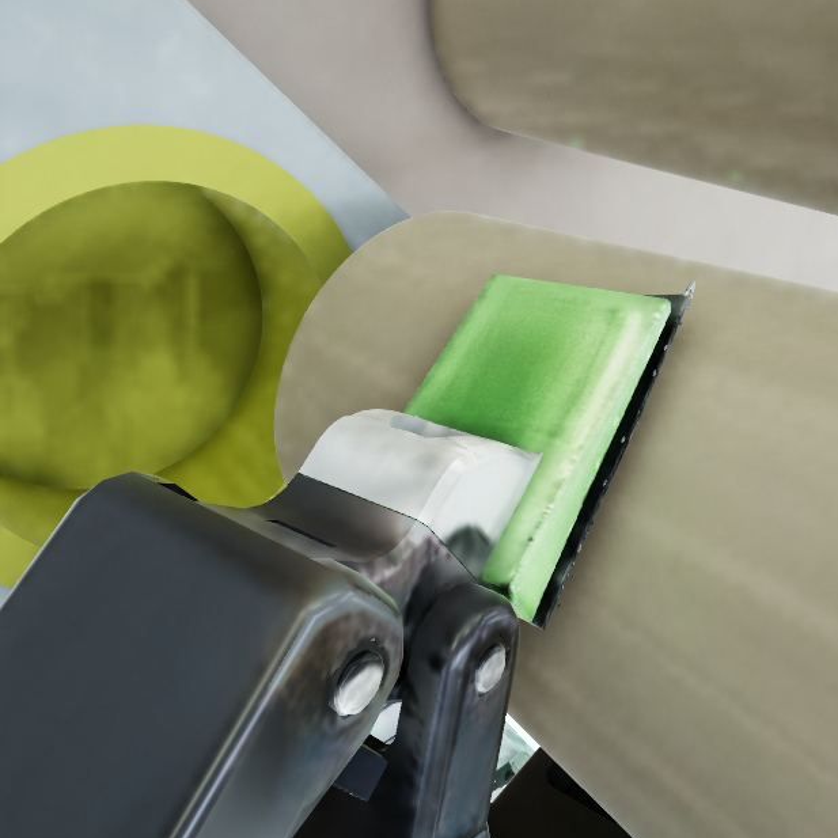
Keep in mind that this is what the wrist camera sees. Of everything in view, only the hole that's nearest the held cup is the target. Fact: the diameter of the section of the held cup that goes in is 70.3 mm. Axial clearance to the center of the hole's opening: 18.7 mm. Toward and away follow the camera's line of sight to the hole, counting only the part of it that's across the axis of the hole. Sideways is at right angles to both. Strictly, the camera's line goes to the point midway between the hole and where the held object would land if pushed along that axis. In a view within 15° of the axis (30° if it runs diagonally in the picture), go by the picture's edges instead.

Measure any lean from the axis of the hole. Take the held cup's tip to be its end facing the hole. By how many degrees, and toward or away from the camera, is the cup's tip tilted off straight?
6 degrees, toward the camera.
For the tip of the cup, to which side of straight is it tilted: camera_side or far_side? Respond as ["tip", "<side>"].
["tip", "camera_side"]
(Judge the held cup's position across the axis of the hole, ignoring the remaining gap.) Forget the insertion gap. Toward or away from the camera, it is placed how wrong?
Too far away from the camera
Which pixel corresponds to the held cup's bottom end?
(415, 380)
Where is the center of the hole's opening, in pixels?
(164, 384)
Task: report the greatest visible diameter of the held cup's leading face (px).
342
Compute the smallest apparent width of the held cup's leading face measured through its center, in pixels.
231
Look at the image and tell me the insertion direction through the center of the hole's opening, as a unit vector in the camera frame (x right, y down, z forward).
[-0.60, -0.34, 0.72]
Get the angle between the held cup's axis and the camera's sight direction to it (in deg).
48
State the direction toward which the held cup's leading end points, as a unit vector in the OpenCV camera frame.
[-0.67, -0.37, 0.64]
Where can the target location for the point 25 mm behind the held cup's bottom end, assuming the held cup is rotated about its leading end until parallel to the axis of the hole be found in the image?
(501, 426)
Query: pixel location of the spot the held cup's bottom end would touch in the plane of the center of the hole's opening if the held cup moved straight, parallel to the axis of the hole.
(363, 352)
